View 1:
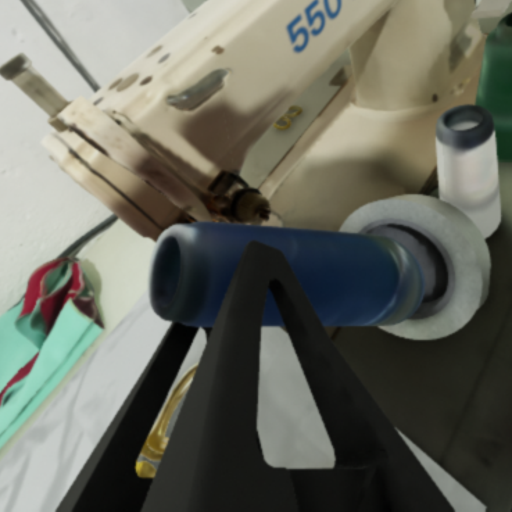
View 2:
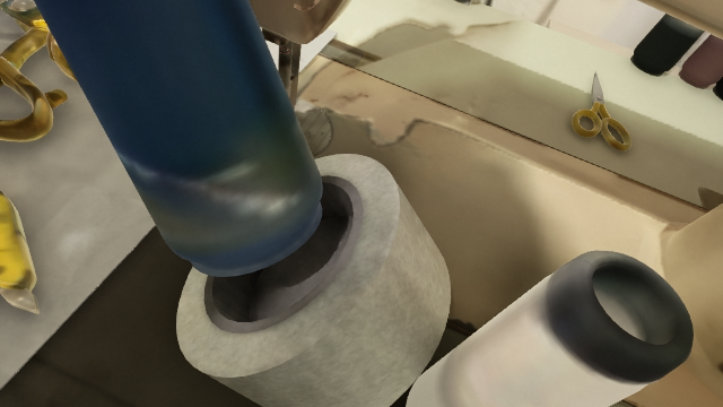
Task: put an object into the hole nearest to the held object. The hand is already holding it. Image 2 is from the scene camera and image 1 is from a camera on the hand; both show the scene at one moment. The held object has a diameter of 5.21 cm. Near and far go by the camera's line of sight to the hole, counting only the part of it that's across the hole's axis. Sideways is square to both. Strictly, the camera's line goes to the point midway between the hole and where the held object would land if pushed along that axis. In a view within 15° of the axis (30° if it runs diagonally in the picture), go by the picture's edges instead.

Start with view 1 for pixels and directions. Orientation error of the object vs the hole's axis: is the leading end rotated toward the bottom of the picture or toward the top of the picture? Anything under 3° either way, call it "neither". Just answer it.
Down
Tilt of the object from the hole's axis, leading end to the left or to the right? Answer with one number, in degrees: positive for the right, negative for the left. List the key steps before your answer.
Leading end at (386, 278)
50 mm back along its center line: (338, 276)
If it were straight, that would be at (351, 305)
The difference has a component of 16.2 px to the left
At about 1.88 px/mm, that's 16.2 / 1.88 = 8.6 mm
Its rear end leans asin(8.6 / 50) = 10° that way, so its leading end points to the right
Final answer: 10
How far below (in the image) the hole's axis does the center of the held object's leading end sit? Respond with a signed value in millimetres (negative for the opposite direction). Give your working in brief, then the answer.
Leading end at (386, 278), hole at (396, 268)
Gap along the axis ≈ 7.3 mm
Pushed straight in, it lands at (390, 275)
Its miss has a component of 8.7 px toward the bottom of the picture
Scale that way ≈ 1.53 px/mm
Offset = 8.7 / 1.53 = 5.7 mm
Final answer: 5.7
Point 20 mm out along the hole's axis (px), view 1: (385, 276)
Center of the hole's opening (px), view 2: (280, 244)
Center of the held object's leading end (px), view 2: (256, 227)
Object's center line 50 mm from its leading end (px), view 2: (188, 84)
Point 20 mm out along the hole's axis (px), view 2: (241, 206)
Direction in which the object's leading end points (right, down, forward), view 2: [0.23, 0.81, 0.54]
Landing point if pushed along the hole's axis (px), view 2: (269, 240)
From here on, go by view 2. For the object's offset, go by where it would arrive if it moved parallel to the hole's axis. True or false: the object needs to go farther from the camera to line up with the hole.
False
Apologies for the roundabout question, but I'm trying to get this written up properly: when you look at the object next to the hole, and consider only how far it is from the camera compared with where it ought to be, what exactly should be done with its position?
Move it closer to the camera
